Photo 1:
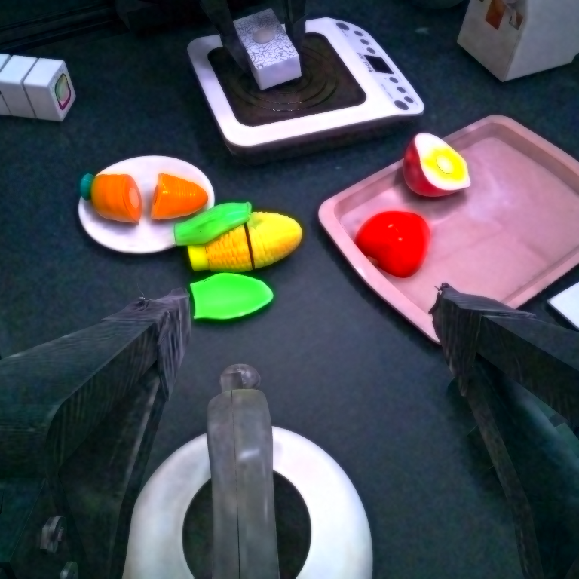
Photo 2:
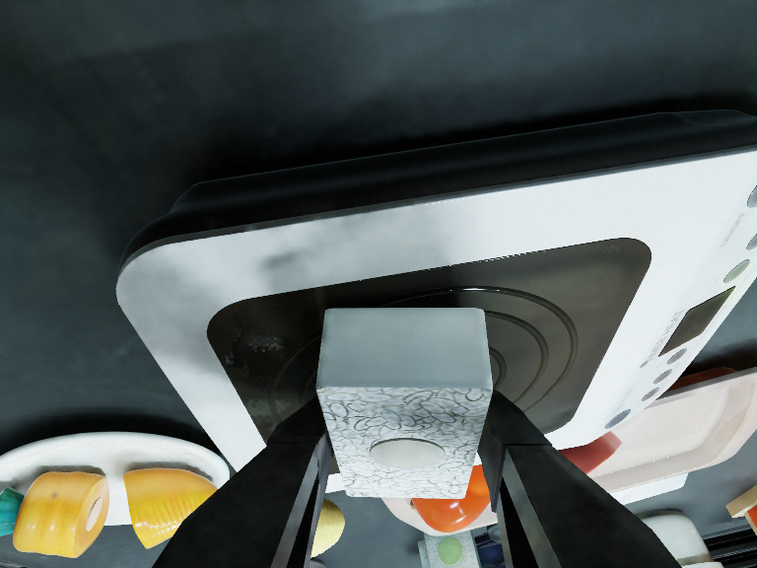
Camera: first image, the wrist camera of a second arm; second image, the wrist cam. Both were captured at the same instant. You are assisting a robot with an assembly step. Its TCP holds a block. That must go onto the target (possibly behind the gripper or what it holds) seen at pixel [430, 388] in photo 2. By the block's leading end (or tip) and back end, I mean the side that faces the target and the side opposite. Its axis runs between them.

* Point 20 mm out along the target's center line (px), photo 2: (446, 449)
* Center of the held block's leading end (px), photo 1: (268, 58)
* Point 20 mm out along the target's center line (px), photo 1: (285, 52)
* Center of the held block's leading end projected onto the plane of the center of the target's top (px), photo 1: (268, 65)
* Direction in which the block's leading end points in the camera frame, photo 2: [0.03, -0.77, 0.63]
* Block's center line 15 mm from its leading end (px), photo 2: (404, 433)
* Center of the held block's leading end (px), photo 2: (404, 382)

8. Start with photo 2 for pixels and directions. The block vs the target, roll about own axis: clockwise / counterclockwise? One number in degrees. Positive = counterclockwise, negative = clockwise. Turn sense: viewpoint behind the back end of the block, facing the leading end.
-1

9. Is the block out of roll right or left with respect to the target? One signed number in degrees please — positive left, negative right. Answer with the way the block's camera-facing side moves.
-1

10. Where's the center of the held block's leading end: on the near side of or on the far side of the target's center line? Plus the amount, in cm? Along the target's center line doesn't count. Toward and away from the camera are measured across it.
1.79 cm to the near side

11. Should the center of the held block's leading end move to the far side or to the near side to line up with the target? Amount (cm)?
1.79 cm to the far side
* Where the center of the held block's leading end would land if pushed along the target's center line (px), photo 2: (400, 364)
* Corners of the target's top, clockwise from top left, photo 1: (180, 39), (327, 16), (399, 113), (229, 149)
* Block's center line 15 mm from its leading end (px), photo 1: (265, 43)
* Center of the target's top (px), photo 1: (284, 74)
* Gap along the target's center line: 0.59 cm

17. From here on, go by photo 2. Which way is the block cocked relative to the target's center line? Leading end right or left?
Right

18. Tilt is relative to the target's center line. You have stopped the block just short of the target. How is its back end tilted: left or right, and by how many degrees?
Left, 11°
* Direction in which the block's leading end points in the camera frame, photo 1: [0.13, 0.49, 0.86]

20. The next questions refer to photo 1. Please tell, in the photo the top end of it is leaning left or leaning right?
left
